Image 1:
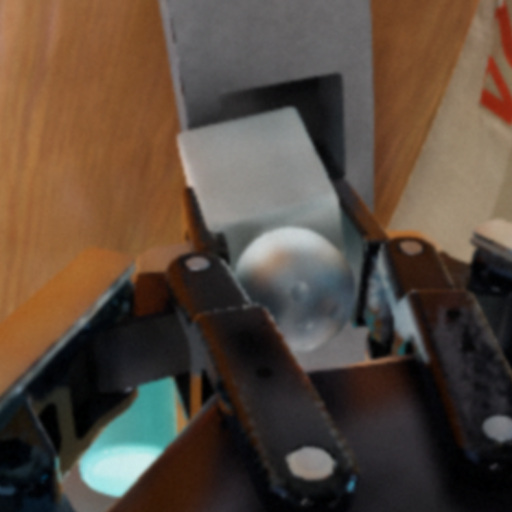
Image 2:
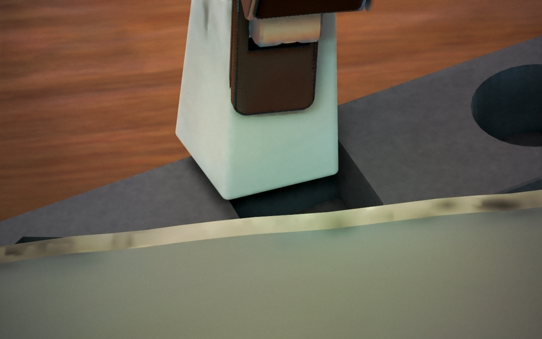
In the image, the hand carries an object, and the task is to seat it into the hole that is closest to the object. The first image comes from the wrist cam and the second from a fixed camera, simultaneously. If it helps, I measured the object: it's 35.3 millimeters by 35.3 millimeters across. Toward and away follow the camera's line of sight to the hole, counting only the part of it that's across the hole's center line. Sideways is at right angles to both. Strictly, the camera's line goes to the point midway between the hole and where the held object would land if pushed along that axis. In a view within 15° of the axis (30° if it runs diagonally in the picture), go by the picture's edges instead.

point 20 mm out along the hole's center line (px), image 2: (289, 133)
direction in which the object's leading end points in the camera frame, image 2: [-0.05, 0.81, 0.58]
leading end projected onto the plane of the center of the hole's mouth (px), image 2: (257, 167)
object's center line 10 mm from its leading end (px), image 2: (257, 125)
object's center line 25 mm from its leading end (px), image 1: (260, 208)
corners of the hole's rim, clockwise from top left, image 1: (217, 94), (342, 71), (345, 178), (231, 201)
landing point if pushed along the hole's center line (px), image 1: (243, 165)
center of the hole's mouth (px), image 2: (296, 188)
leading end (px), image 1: (246, 173)
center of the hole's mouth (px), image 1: (285, 139)
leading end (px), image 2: (255, 154)
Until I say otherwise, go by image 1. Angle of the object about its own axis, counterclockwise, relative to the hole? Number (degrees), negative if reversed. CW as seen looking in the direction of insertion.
3
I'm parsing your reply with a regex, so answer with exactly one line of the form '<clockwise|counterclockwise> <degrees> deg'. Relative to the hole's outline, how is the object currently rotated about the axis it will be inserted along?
counterclockwise 3 deg
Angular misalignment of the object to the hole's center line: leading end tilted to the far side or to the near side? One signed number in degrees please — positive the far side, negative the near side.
10
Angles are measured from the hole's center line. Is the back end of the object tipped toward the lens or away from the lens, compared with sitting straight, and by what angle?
Toward the lens, 10°
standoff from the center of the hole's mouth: 5 mm
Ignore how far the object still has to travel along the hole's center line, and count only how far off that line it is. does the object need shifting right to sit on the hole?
yes
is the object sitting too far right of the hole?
no
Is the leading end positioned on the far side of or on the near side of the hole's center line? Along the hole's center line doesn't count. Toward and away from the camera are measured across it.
far side
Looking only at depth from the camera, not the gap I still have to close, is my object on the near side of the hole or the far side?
It's on the far side.
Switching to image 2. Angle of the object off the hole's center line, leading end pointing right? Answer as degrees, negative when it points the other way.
-9
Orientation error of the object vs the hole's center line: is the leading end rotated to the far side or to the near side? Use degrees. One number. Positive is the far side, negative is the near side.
-5
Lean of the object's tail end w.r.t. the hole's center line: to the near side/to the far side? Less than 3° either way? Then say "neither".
far side
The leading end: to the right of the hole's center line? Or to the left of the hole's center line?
left
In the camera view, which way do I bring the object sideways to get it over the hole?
To the right
